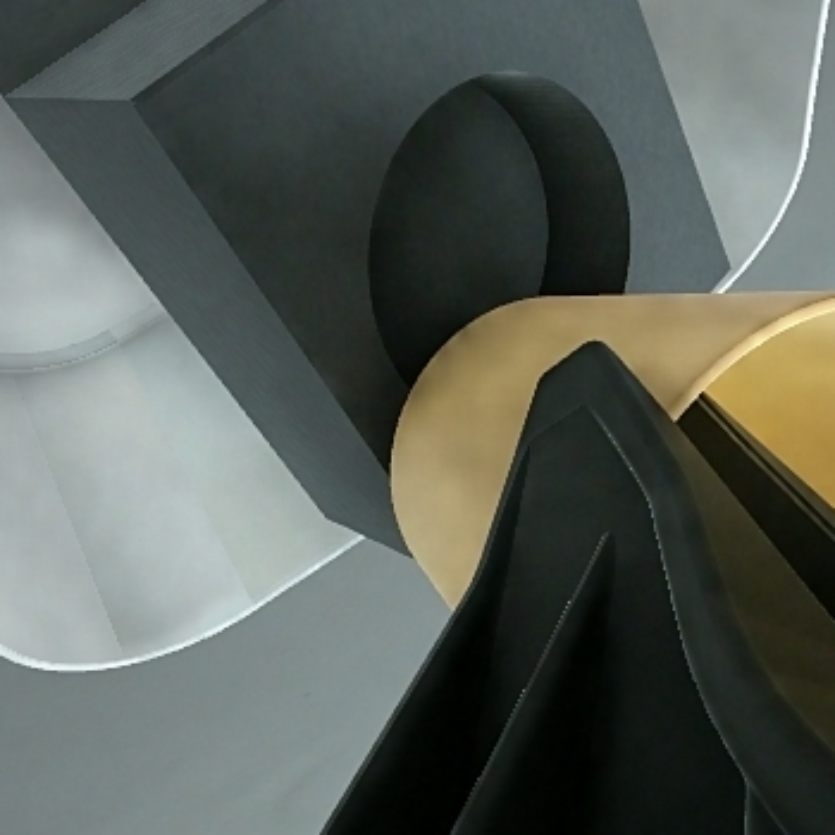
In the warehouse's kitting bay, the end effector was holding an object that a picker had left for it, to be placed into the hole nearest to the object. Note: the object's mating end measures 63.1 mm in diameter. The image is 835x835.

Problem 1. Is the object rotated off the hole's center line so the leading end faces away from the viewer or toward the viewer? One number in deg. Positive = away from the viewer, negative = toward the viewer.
+15

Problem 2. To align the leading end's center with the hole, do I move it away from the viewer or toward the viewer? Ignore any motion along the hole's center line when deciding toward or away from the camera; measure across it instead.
Toward

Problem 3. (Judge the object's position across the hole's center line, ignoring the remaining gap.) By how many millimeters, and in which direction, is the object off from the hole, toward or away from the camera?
4 mm away from the camera

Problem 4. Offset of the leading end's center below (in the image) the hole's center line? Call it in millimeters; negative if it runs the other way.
+34

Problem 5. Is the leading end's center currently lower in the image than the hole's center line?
Yes
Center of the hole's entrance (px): (513, 256)
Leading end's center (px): (537, 455)
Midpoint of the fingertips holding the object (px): (613, 374)
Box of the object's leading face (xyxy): [387, 295, 668, 606]
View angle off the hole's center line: 43 degrees
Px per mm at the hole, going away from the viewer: 4.0
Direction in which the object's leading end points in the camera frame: [-0.51, -0.22, 0.83]
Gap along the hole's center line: 13 mm
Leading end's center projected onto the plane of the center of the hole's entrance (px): (488, 439)
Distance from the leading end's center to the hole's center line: 34 mm
